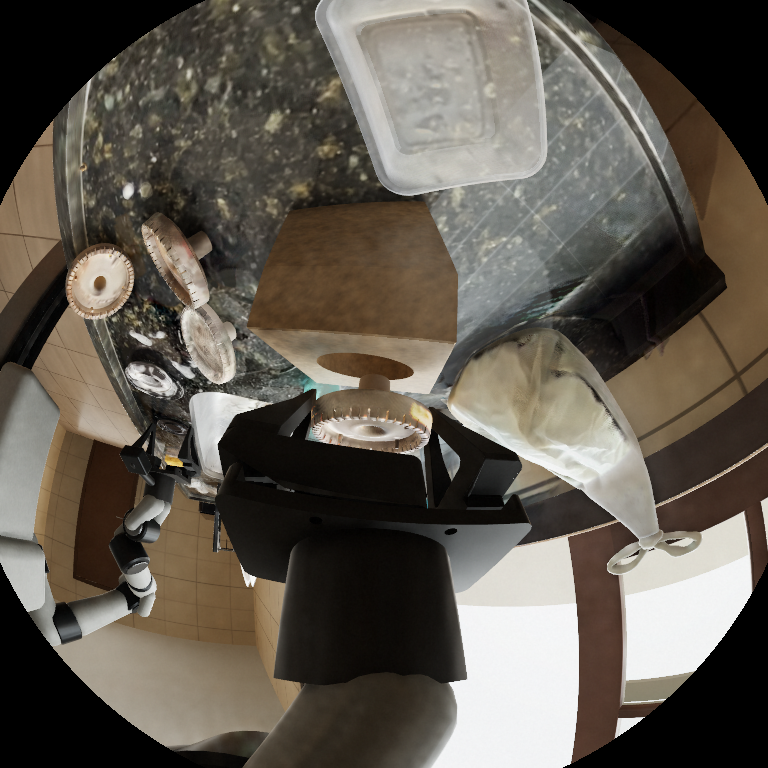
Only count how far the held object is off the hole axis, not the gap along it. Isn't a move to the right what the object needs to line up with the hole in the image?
No
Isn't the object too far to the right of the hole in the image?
Yes
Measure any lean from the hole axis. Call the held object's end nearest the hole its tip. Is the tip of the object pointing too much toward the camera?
No
